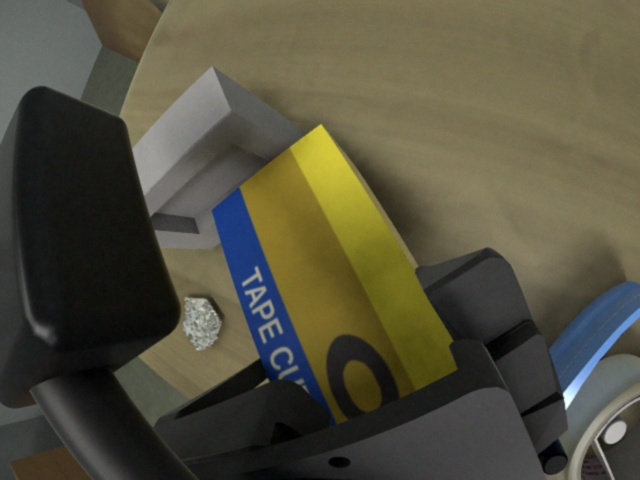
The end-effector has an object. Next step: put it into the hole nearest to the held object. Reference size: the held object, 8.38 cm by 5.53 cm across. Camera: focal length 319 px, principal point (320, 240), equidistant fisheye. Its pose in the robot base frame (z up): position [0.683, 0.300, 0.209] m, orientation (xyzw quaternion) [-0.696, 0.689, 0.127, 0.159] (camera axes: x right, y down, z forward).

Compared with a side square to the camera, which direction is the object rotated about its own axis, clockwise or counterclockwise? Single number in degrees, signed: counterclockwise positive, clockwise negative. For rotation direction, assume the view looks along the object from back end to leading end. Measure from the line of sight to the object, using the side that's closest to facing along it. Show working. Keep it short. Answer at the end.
Across its leading end, its midline runs from (239, 223) to (341, 148)
Square to the camera, that would run from (229, 215) to (346, 159)
So it's rolled about 18° counterclockwise
Final answer: 18
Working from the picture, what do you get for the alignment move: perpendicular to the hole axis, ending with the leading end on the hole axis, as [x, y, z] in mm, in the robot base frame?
[-18.0, 32.8, 29.1]
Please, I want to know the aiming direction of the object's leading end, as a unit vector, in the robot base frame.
[0.82, 0.54, -0.21]
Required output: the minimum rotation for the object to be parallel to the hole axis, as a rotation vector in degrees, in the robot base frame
[6, -11, -5]
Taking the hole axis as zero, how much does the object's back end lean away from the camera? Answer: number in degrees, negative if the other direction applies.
-13
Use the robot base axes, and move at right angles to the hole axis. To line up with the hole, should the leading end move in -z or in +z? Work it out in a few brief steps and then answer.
Move right ≈ -46.7 mm, along [0.43, -0.77, -0.47]
Move away from the camera ≈ -8.2 mm, along [-0.23, 0.41, -0.88]
z: -46.7 × -0.47 + -8.2 × -0.88 = 29.2 mm
Final answer: +z
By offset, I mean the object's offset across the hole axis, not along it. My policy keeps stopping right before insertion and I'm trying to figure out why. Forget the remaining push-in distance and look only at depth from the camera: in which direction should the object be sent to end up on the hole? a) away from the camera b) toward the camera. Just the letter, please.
b
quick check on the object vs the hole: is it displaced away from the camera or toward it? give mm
away from the camera, 8.2 mm
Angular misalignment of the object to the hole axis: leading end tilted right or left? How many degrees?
2 degrees right
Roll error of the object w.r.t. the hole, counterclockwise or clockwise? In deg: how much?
3 degrees clockwise
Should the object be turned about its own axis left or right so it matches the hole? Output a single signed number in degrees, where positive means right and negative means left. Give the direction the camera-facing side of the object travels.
-3
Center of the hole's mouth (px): (211, 197)
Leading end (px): (287, 186)
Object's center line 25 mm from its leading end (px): (301, 216)
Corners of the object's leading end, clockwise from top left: (211, 210), (321, 123), (356, 167), (263, 234)
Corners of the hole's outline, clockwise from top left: (138, 228), (231, 143), (286, 169), (199, 234)
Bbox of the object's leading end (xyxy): [211, 123, 356, 234]
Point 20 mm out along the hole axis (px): (221, 225)
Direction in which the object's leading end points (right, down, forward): [-0.40, -0.81, 0.44]
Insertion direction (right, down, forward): [-0.43, -0.88, 0.23]
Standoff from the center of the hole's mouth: 10.1 mm
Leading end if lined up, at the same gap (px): (216, 211)
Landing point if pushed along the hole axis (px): (281, 174)
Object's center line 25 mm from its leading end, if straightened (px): (303, 220)
